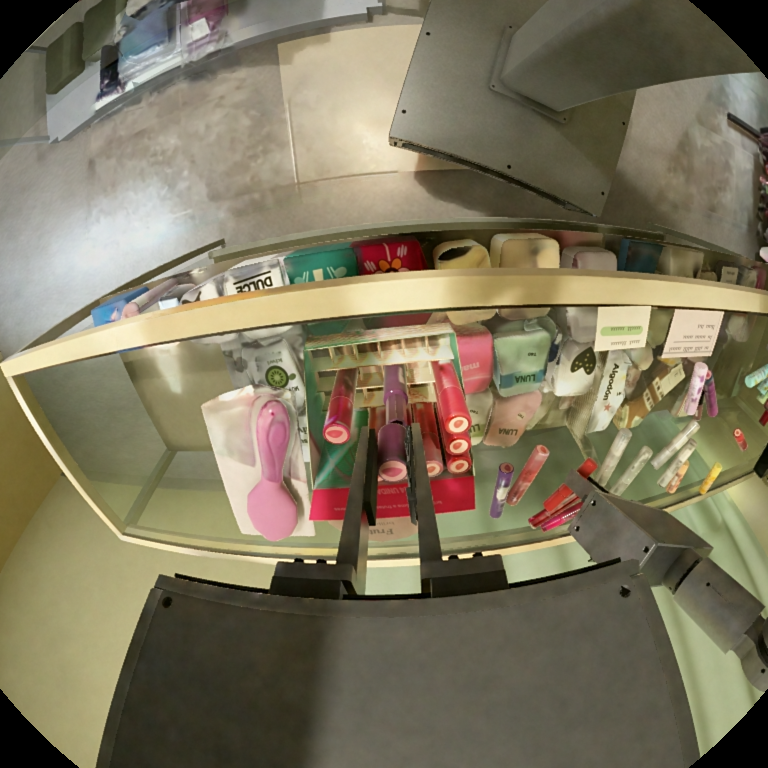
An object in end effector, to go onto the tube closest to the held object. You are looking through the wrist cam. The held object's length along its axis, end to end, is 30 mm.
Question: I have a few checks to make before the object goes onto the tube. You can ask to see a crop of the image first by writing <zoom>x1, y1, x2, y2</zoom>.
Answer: <zoom>330, 390, 450, 510</zoom>
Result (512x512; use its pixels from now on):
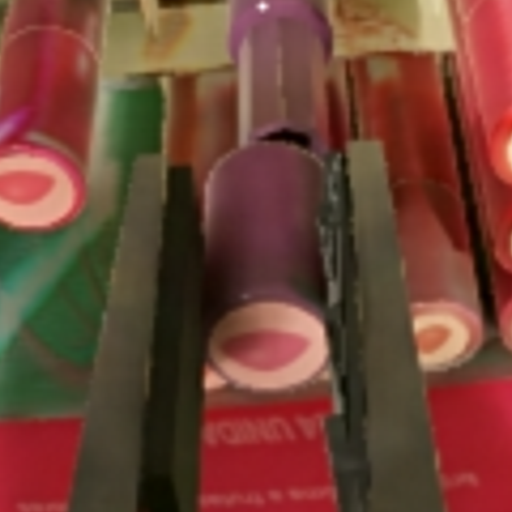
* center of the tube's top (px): (284, 155)
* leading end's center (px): (270, 191)
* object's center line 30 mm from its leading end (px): (268, 345)
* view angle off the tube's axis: 40°
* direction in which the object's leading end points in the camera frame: [0.03, -0.48, 0.88]
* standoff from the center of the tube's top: 14.2 mm
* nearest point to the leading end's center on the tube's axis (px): (287, 222)
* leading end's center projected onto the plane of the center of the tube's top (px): (268, 124)

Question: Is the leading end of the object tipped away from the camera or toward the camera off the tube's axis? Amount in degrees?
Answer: away, 4°

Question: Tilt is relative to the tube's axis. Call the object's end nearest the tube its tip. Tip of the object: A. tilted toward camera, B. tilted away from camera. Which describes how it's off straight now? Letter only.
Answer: B

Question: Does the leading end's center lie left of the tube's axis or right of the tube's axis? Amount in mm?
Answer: left, 2.2 mm

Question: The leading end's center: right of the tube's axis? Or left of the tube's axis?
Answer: left

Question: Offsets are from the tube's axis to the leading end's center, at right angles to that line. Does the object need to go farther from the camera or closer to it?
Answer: Farther from the camera, by 5.7 mm.

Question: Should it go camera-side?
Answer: No.

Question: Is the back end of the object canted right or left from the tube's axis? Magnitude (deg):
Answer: left, 1°
